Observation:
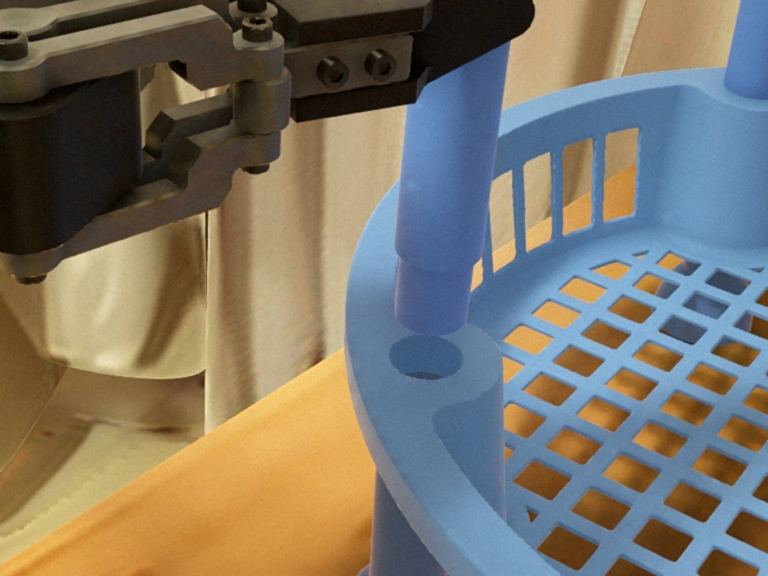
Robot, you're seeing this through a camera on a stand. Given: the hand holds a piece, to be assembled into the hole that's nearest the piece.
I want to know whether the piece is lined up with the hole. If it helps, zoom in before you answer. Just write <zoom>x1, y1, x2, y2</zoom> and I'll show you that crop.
<zoom>180, 50, 600, 470</zoom>
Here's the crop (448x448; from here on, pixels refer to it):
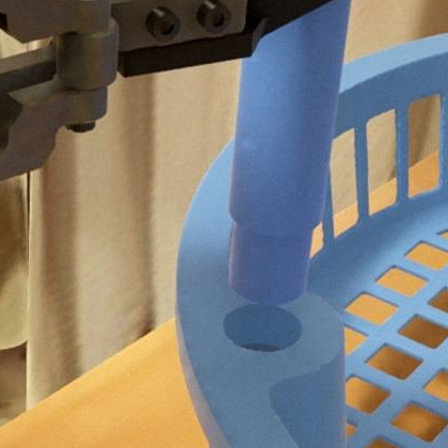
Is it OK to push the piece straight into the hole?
Yes. It's lined up and straight, so slide it straight in.
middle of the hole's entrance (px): [262, 327]
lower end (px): [267, 285]
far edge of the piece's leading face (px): [269, 263]
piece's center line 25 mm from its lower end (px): [277, 192]
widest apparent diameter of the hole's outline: 79 px
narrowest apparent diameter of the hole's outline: 47 px
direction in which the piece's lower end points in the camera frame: [-0.07, 0.83, 0.55]
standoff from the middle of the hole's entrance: 12 mm
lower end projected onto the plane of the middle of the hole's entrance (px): [263, 327]
